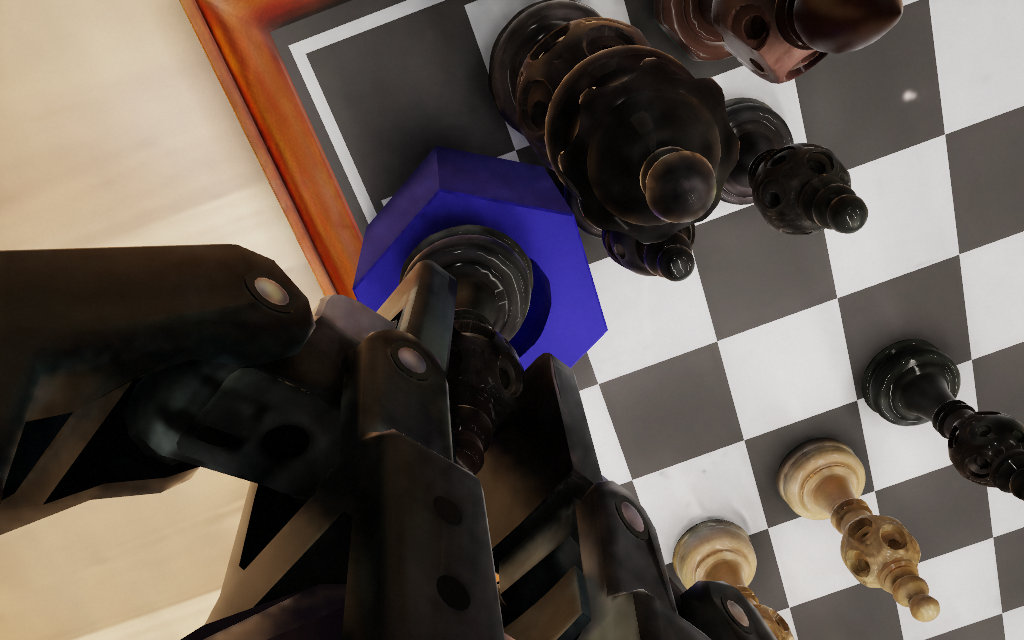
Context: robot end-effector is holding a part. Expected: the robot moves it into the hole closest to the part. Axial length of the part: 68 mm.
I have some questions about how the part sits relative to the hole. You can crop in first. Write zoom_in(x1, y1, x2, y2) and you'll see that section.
zoom_in(120, 70, 630, 580)
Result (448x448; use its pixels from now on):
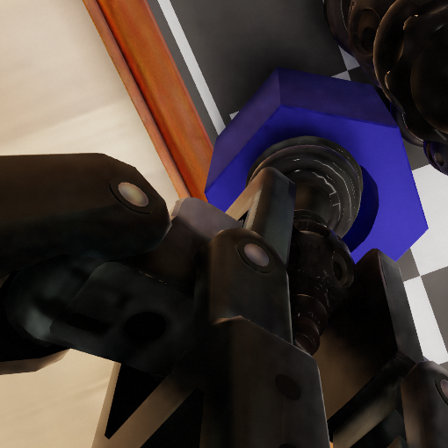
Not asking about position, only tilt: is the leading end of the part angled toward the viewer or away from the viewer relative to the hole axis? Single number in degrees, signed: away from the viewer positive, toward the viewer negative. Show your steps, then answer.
If it were straight, the part would be seen about 21° from end-on
It's seen about 22° from end-on
Its tail end leans 22 - 21 = 1° away from the viewer, so its leading end points toward the viewer
Answer: -1
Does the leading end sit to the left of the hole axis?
yes
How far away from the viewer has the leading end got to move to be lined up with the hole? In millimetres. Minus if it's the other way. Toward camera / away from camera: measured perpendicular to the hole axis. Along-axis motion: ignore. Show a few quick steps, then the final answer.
Leading end at (305, 191), hole at (319, 211)
Gap along the axis ≈ 4.6 mm
Pushed straight in, it lands at (304, 184)
Its miss has a component of 29.0 px toward the viewer
Scale that way ≈ 3.55 px/mm
Offset = 29.0 / 3.55 = 8.2 mm
Answer: 8.2
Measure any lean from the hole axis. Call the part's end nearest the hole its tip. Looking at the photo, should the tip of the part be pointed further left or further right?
It should be pointed further left.
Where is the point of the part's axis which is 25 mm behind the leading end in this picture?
(303, 233)
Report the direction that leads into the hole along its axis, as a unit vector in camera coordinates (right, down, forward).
[-0.10, -0.39, 0.91]
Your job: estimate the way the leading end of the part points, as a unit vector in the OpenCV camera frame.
[-0.03, -0.41, 0.91]
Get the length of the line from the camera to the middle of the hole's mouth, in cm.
18.5 cm
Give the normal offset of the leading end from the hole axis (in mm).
8.6
